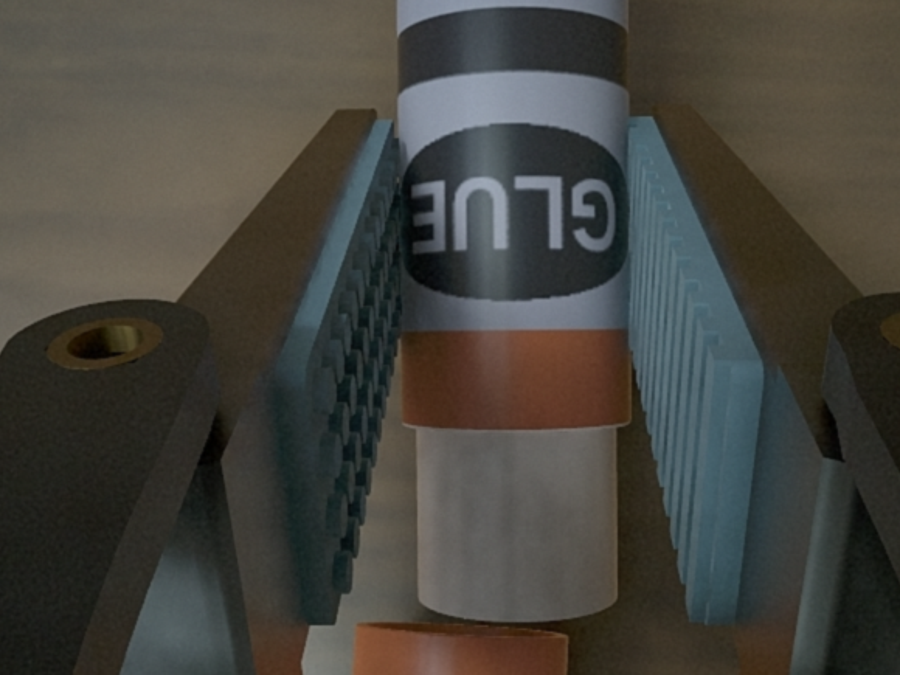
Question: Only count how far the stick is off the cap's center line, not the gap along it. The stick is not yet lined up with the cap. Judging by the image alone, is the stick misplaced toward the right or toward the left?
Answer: Toward the right
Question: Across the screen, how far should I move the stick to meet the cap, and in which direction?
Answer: 6.4 mm to the left
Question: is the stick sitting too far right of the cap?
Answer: yes
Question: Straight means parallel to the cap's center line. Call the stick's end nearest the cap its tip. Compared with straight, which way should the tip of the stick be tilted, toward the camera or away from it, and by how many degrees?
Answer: Toward the camera, 13.2°
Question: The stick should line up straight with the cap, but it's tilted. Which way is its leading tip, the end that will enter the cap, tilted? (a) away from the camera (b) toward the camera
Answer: a
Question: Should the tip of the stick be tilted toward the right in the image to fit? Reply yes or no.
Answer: no
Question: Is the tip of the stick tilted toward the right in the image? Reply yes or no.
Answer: yes
